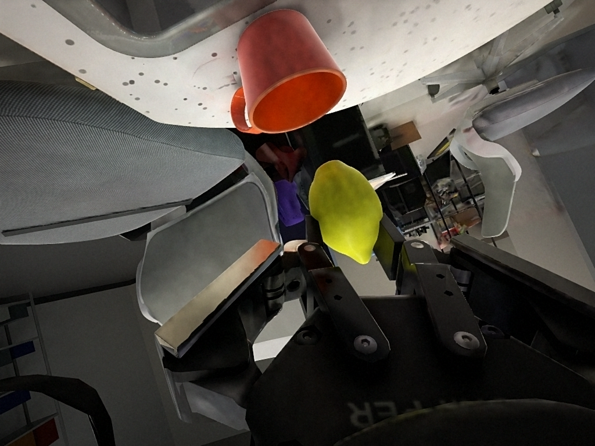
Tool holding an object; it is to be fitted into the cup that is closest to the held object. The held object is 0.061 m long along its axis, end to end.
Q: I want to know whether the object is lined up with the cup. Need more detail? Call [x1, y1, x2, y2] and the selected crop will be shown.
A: [150, 40, 420, 310]
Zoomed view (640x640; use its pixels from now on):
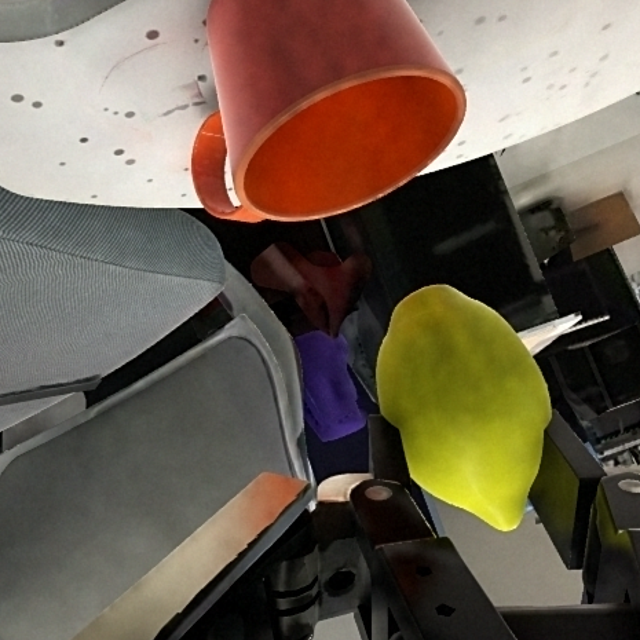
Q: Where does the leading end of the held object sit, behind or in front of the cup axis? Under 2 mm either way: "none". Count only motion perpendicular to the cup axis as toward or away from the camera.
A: behind
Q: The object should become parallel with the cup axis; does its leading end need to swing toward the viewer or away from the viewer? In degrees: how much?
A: away, 4.0°
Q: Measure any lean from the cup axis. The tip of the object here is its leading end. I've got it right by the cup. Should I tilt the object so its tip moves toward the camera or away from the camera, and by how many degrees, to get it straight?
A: Tip away from the camera, 4.0°
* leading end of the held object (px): [419, 290]
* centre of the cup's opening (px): [352, 157]
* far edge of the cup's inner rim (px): [369, 199]
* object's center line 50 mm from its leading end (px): [492, 485]
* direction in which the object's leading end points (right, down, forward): [-0.34, -0.94, 0.04]
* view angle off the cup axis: 63.4°
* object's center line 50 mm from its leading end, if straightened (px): [496, 485]
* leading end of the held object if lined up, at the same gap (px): [403, 288]
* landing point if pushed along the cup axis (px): [370, 163]
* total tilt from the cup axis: 4.1°
